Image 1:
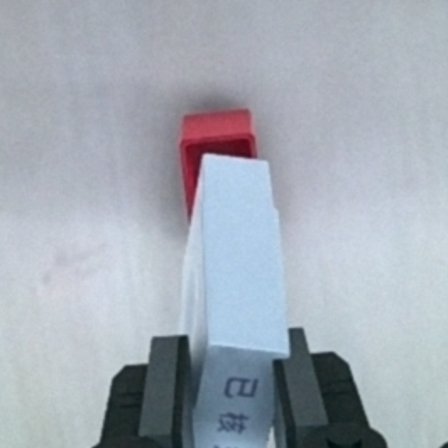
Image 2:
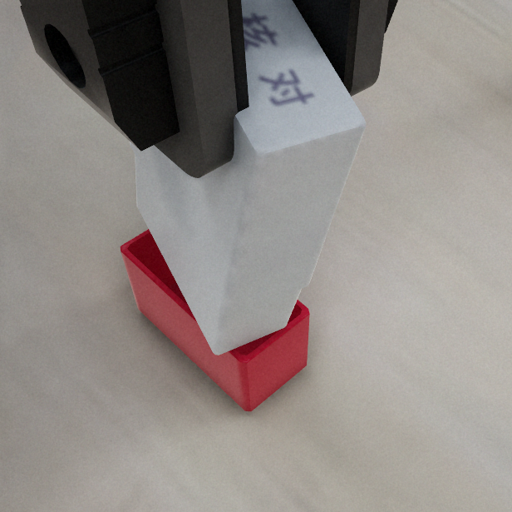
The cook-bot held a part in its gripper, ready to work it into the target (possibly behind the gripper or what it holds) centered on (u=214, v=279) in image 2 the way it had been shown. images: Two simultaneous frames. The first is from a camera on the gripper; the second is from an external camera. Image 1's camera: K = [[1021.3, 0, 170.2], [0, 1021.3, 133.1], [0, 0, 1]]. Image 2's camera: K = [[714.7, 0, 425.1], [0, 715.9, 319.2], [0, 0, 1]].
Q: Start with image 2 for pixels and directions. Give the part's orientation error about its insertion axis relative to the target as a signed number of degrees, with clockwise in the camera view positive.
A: 15°
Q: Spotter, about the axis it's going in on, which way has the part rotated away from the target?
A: Clockwise
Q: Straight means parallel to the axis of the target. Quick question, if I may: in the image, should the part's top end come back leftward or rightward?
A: It should come back 7° leftward.
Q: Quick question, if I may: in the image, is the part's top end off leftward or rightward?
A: It is off 7° rightward.
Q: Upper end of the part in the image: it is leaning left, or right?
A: right
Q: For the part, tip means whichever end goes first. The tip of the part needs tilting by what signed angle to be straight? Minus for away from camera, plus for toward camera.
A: +11°
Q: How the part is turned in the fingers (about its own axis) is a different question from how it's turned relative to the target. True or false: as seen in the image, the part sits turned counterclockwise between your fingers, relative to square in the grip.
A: False
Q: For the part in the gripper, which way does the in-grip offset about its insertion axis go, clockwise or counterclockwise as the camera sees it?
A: clockwise
